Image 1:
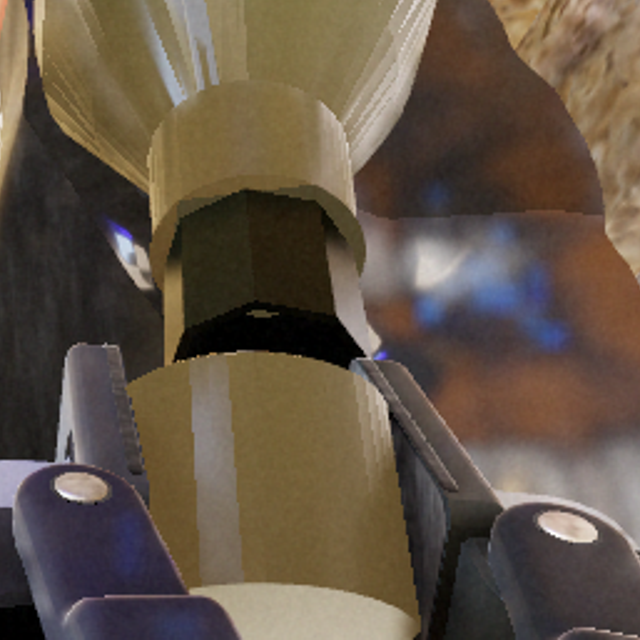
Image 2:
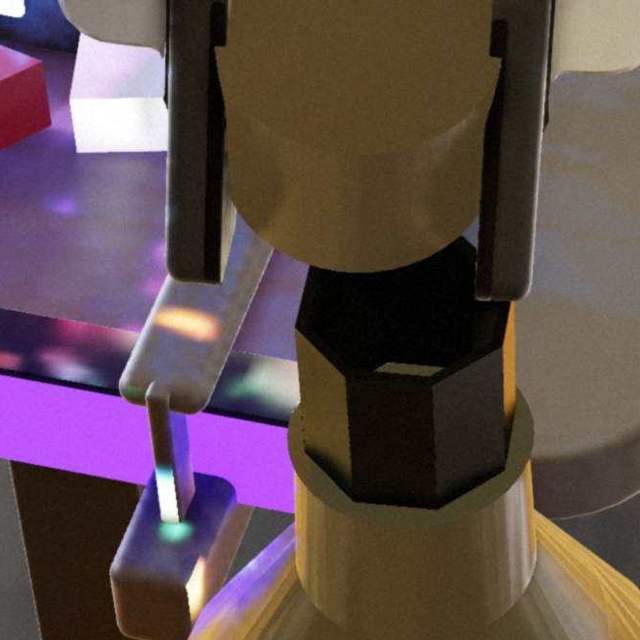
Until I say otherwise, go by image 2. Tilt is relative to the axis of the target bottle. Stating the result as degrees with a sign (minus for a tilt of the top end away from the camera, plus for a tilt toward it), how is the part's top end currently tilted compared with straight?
+14°
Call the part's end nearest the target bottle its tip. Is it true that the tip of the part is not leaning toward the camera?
Yes
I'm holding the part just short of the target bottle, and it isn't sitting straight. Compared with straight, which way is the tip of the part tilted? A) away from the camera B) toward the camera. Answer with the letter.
A
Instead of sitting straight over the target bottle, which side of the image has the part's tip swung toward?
Left
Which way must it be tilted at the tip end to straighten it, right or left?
right
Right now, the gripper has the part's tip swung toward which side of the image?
Left
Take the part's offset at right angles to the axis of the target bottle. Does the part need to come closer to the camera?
Yes.
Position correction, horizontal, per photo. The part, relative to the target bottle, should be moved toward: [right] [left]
Right
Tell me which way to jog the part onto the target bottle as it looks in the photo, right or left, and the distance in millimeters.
Right, 4.6 millimeters
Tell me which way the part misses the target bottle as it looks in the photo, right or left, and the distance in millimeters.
Left, 4.6 millimeters
